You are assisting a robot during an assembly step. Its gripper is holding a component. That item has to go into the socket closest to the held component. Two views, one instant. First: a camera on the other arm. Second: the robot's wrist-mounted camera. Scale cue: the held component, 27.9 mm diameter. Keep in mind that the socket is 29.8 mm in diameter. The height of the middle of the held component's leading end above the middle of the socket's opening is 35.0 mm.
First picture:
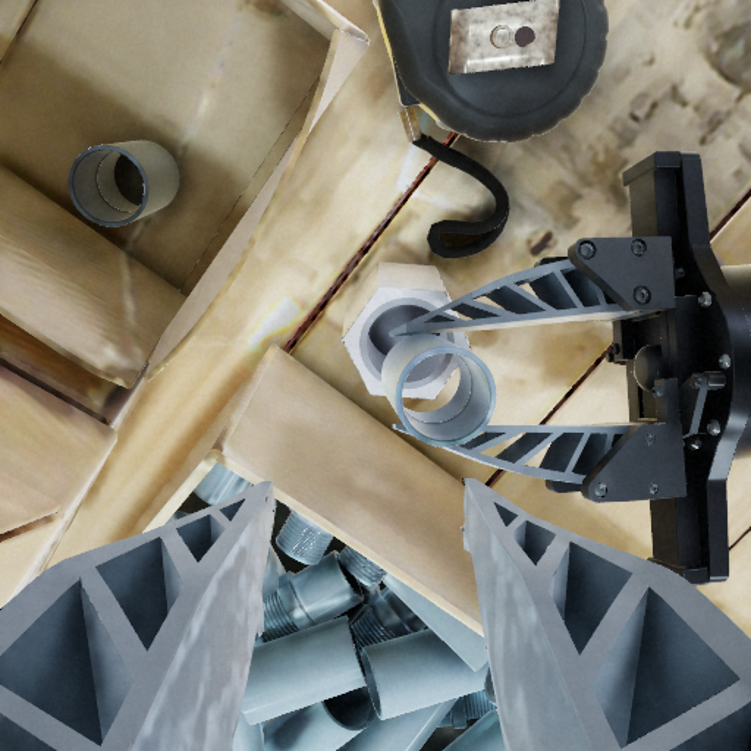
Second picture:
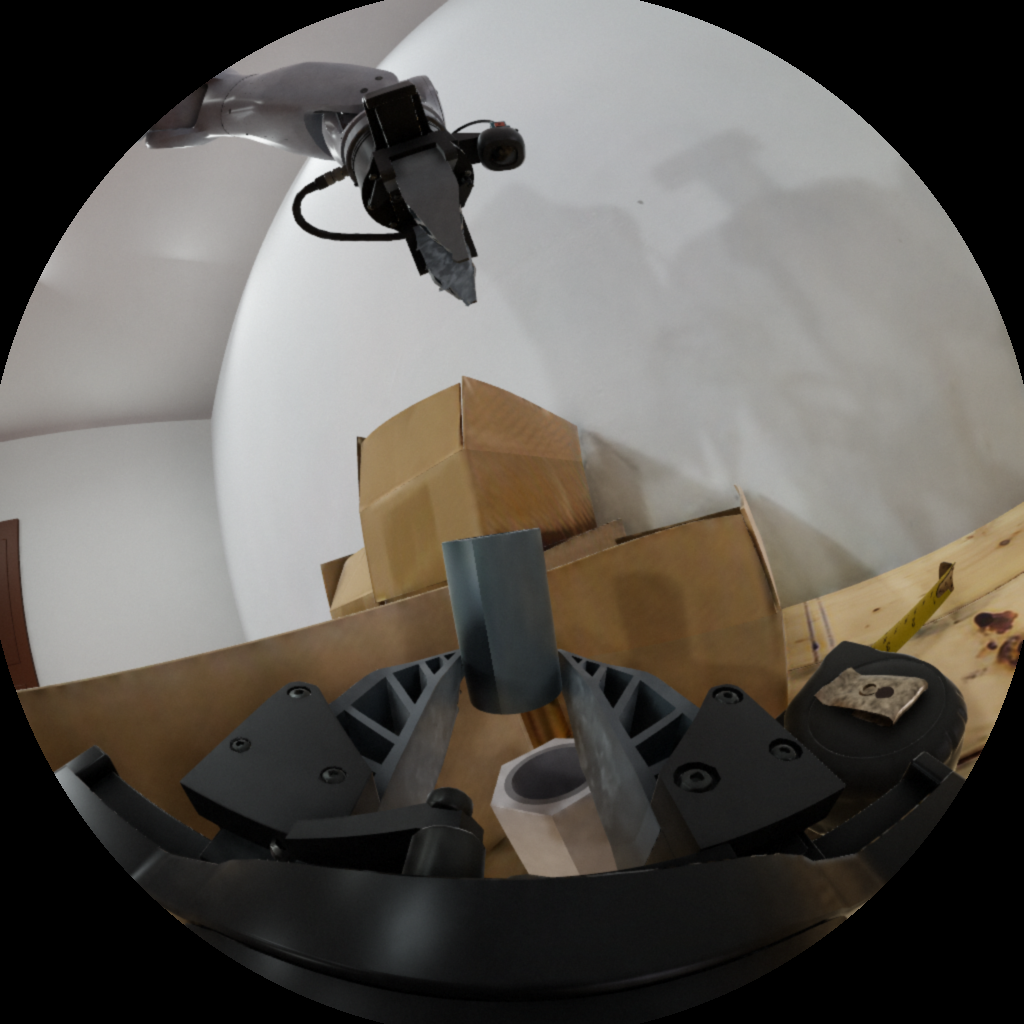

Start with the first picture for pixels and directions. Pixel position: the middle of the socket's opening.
(406, 344)

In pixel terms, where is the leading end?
(423, 375)

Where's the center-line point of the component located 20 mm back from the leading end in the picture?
(431, 383)

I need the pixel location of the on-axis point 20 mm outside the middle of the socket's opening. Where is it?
(408, 359)

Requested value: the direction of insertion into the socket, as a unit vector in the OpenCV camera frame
[0.00, -0.30, 0.95]

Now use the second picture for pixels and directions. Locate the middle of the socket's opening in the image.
(553, 771)

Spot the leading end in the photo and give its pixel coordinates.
(515, 692)

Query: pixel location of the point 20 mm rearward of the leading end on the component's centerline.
(505, 631)

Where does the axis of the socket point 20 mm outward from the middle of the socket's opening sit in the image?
(535, 725)

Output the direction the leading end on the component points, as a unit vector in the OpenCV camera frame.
[0.15, 0.99, -0.04]

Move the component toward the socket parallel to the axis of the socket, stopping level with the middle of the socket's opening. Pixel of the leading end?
(550, 779)

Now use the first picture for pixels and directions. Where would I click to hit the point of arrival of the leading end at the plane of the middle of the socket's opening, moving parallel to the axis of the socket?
(418, 347)

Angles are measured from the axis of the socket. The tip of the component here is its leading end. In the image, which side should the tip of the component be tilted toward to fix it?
Right

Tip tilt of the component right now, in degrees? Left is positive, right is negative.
+6°

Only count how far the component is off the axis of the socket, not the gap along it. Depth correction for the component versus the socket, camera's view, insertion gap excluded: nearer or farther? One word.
nearer

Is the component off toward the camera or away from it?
away

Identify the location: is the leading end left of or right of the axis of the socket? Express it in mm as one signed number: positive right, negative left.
4.0

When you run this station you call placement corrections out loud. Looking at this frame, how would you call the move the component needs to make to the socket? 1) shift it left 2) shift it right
1

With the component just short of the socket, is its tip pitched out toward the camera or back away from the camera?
Back away from the camera

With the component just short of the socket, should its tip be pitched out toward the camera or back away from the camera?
Out toward the camera

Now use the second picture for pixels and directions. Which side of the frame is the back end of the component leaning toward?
Right

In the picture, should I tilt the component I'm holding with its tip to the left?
No
